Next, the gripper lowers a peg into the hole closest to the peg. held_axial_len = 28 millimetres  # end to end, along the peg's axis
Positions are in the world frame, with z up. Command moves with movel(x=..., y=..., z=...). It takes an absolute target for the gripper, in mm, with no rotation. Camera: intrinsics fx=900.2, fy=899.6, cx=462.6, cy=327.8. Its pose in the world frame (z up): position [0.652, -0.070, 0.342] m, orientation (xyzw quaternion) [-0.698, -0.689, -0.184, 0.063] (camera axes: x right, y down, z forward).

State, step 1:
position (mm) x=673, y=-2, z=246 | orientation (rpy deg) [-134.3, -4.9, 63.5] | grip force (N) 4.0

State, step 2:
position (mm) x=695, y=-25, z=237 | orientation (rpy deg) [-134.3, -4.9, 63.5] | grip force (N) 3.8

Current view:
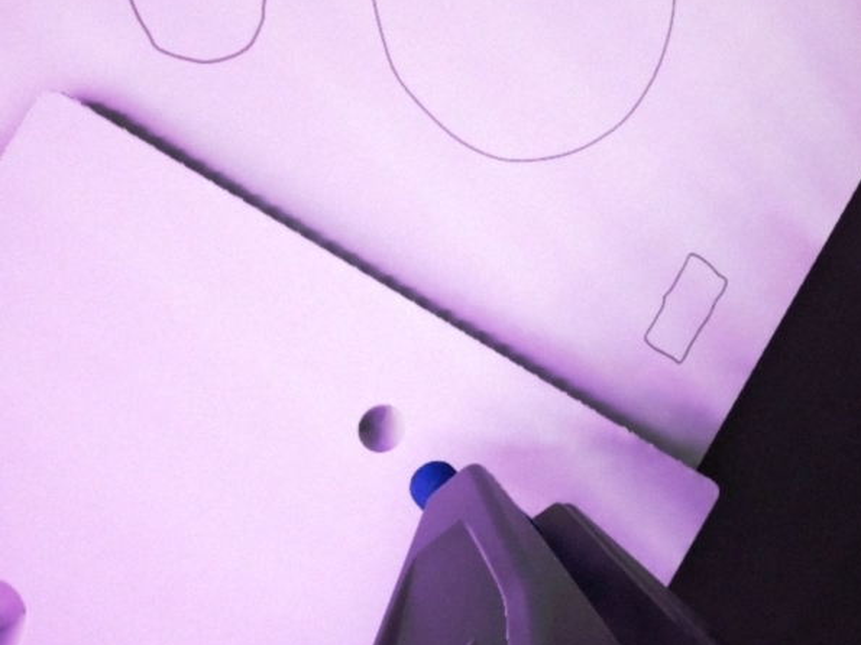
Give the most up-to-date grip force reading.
3.8 N

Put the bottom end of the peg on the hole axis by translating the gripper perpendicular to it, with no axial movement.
movel(x=693, y=-26, z=237)

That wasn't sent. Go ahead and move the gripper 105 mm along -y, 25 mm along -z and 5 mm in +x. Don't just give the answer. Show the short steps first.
Now at x=695, y=-25, z=237
Move by x=5, y=-105, z=-25
x: 695 + 5 = 700
y: -25 - 105 = -130
z: 237 - 25 = 212
So: movel(x=700, y=-130, z=212)

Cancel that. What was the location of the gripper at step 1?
x=673, y=-2, z=246
